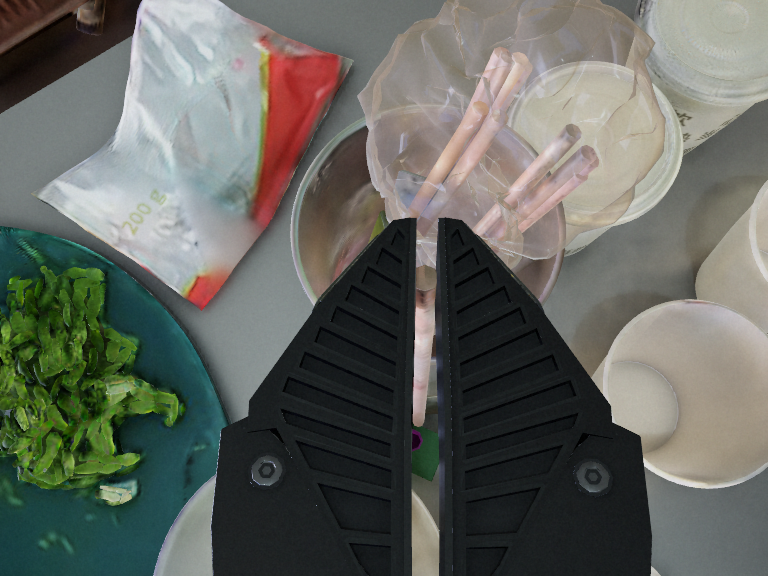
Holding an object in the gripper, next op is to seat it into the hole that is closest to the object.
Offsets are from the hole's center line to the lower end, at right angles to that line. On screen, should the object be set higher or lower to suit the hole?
lower
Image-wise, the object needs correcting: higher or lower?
Lower
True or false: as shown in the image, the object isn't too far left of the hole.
True
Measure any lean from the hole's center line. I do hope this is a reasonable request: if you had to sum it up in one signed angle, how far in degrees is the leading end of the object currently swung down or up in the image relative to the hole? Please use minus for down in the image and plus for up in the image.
-4°
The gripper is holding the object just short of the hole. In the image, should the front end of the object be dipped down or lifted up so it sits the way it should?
up
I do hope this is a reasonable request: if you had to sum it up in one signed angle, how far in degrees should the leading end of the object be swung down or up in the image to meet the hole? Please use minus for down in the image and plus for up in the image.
+4°
